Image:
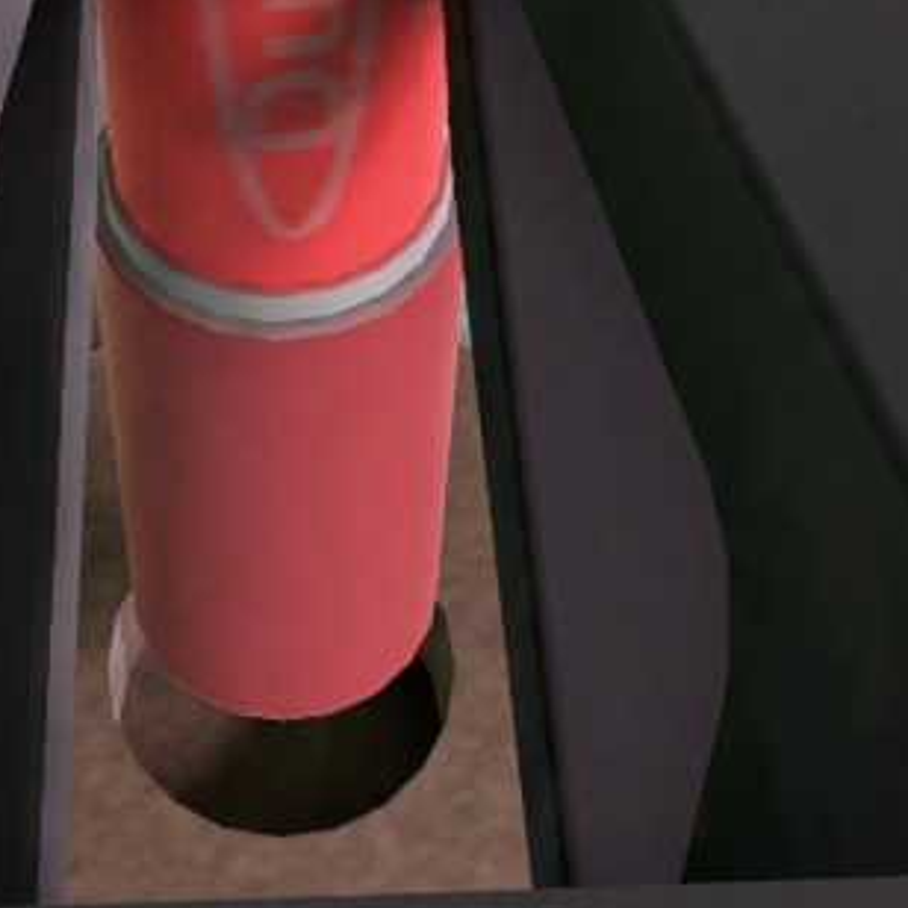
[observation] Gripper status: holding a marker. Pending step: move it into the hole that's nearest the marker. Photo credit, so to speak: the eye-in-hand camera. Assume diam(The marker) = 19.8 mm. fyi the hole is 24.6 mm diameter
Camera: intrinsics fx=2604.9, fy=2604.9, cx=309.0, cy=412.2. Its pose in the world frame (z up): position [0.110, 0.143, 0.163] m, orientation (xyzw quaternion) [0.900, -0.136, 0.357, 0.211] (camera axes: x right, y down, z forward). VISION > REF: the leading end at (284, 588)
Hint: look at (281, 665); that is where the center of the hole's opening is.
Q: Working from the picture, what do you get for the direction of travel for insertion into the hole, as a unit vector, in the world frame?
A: [0.38, -0.77, -0.51]
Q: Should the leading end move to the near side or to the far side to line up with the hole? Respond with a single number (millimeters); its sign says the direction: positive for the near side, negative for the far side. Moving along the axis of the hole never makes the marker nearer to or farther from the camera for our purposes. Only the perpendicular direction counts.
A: 0
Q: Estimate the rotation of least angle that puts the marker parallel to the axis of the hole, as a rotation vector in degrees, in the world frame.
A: [8, -1, 7]
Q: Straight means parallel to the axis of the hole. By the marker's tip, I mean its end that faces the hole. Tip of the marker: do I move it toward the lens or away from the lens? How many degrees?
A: Away from the lens, 10°
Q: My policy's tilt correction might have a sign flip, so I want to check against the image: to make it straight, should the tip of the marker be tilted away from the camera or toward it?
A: The tip should be tilted away from the camera.
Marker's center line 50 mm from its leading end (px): (276, 101)
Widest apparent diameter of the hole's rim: 348 px
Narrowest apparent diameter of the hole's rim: 331 px
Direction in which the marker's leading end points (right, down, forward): [0.00, 0.54, 0.84]
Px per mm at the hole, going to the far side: 13.4
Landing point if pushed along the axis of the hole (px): (282, 665)
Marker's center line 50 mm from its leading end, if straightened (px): (293, 256)
